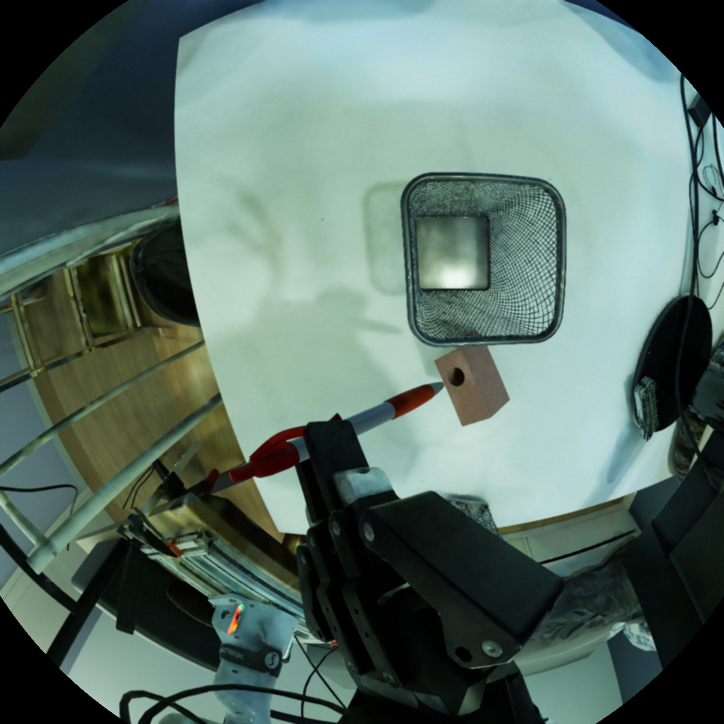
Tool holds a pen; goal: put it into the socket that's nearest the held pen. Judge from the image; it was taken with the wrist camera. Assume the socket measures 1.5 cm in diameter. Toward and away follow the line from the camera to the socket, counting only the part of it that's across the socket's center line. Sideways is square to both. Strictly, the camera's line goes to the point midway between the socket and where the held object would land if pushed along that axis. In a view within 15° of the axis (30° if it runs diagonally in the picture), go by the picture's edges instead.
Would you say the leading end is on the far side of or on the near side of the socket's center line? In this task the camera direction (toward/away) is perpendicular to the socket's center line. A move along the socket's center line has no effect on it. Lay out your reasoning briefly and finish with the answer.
Leading end at (442, 384), socket at (455, 376)
Gap along the axis ≈ 28.3 mm
Pushed straight in, it lands at (461, 375)
Its miss has a component of 5.5 px to the near side
Scale that way ≈ 1.12 px/mm
Offset = 5.5 / 1.12 = 4.9 mm
=> Near side
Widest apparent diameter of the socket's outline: 20 px
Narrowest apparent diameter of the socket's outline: 16 px
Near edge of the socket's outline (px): (463, 373)
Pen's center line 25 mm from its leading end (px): (420, 395)
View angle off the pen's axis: 35°
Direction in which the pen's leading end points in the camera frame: [0.72, -0.19, 0.67]
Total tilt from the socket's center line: 0°
